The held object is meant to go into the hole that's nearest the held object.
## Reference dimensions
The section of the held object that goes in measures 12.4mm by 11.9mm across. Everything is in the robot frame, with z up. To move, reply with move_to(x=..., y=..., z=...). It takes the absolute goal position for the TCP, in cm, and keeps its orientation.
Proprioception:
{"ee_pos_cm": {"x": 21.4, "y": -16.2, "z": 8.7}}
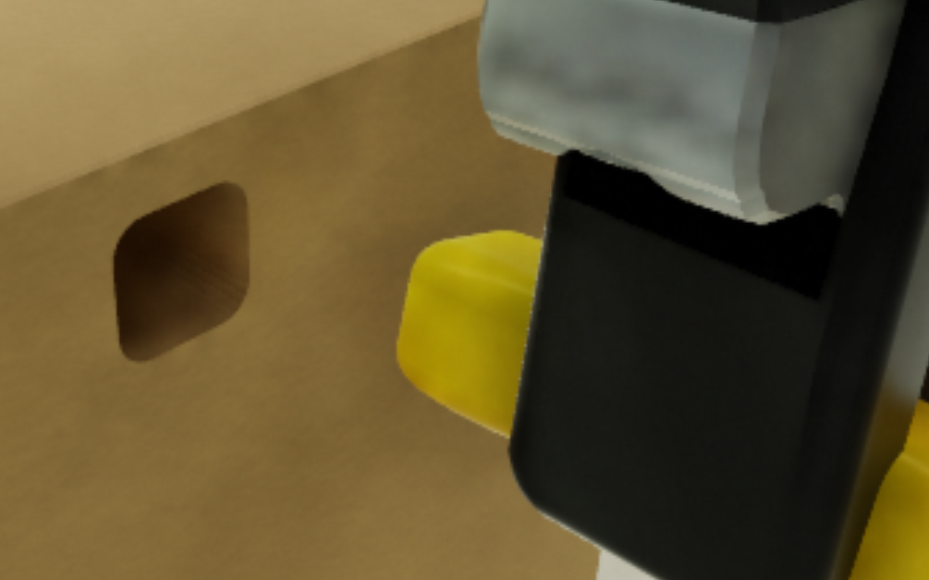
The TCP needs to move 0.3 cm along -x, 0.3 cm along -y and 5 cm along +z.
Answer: move_to(x=21.1, y=-16.5, z=13.7)
